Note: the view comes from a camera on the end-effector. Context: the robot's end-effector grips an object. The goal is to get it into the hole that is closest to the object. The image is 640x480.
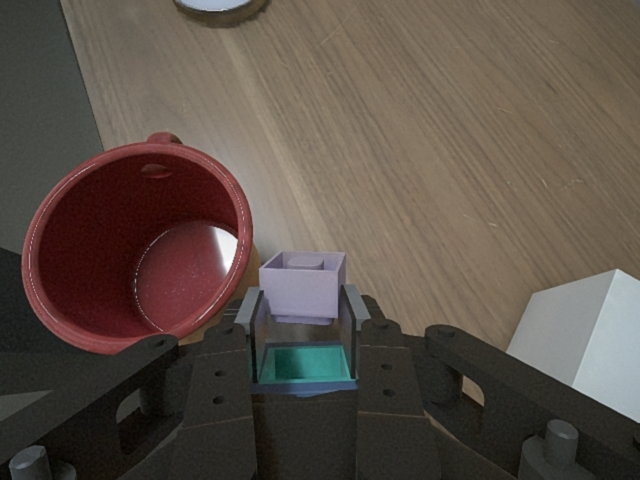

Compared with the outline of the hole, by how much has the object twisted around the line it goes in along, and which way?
Clockwise, 12°.

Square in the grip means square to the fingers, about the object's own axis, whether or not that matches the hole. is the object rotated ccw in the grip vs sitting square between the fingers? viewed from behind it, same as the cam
no

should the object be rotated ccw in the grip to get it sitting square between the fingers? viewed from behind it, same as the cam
yes

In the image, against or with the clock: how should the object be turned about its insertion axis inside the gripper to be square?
against the clock

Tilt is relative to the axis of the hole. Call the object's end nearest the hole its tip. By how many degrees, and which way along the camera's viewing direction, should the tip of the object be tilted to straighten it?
8° toward the camera
